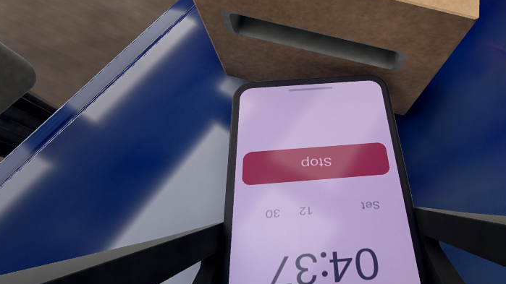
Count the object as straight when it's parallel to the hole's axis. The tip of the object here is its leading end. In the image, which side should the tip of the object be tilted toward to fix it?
Right

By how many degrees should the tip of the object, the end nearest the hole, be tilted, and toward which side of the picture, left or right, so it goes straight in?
14° to the right

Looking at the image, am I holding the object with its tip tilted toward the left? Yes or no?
Yes

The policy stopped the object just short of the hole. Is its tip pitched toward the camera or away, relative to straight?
Its tip is pitched away from the camera.

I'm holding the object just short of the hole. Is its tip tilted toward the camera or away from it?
Away from the camera.

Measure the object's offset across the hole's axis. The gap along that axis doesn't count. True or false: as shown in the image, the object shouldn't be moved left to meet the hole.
False

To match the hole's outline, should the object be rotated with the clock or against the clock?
with

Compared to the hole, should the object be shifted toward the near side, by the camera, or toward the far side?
Toward the near side, 14.3 mm.

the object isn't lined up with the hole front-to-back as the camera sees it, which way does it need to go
forward, toward the camera
